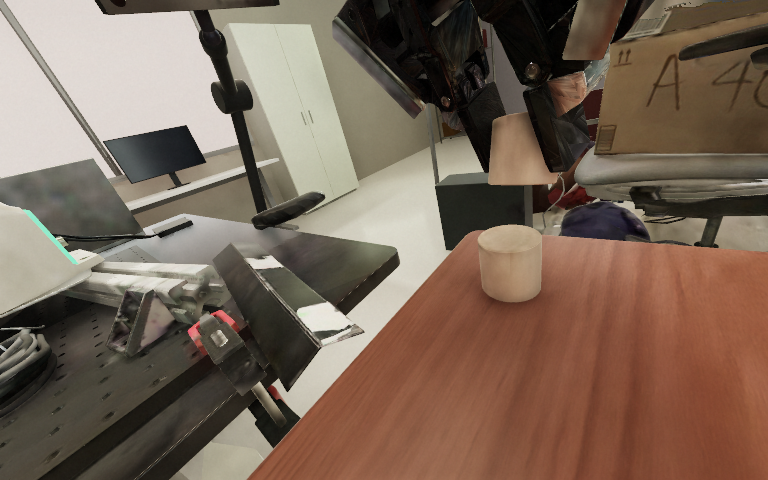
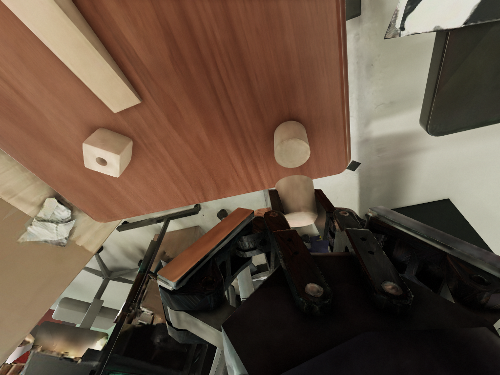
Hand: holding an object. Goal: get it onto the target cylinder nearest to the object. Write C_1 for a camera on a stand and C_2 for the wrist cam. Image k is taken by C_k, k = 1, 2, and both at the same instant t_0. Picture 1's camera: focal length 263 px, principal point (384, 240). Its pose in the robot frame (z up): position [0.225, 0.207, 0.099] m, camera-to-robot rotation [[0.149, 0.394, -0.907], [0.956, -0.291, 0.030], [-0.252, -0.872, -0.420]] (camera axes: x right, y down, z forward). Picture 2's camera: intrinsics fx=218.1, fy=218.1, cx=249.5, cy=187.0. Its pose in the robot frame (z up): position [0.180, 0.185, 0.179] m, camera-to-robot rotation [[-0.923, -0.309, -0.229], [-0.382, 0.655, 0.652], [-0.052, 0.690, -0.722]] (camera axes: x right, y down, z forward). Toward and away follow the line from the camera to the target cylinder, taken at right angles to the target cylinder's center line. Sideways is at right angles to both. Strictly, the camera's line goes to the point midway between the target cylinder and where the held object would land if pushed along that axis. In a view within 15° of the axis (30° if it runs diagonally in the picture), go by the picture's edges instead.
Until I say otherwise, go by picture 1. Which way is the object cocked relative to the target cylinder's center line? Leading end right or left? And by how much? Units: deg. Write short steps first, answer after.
Leading end at (520, 183)
20 mm back along its center line: (524, 139)
If it were straight, that would be at (519, 140)
The difference has a component of 5.9 px right
At about 2.53 px/mm, that's 5.9 / 2.53 = 2.3 mm
Its tail end leans asin(2.3 / 20) = 7° that way, so its leading end points left
Answer: Left, 7°
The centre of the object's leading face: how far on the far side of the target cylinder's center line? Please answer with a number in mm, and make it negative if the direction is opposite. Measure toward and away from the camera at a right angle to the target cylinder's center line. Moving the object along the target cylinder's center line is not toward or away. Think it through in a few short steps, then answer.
Picture 1: leading end at (520, 183), target cylinder at (508, 237)
Picture 2: leading end at (293, 184), target cylinder at (292, 154)
Let g be the gap along the axis, d the offset away from picture 1's camera, and s the offset to the right in picture 1
s ≈ 6.5 mm
In picture 1 it looks 25.3 mm out along the axis: 0.88 g + 0.48 d - 0.01 s = 25.3
In picture 2 it looks 23.4 mm out along the axis: 0.58 g + 0.76 d + 0.3 s = 23.4
Solving: g = 23.0 mm, d = 10.7 mm
Answer: 10.7
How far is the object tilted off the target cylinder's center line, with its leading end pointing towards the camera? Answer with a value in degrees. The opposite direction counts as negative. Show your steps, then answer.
If it were straight, the object would be seen about 72° from end-on
It's seen about 87° from end-on
Its tail end leans 87 - 72 = 15° away from the camera, so its leading end points towards the camera
Answer: 15
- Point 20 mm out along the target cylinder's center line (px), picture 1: (505, 199)
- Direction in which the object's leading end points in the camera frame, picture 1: [0.04, 0.97, 0.25]
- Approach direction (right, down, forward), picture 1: [0.25, 0.87, 0.42]
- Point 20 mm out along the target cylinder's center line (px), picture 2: (294, 169)
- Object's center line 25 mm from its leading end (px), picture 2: (297, 214)
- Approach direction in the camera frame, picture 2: [0.05, -0.69, 0.72]
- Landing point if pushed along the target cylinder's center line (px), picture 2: (291, 166)
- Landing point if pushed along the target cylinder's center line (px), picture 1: (522, 226)
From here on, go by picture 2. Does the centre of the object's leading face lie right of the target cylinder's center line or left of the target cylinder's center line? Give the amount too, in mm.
Left, 2.1 mm
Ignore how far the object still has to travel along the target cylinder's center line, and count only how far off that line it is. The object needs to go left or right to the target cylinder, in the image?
Right
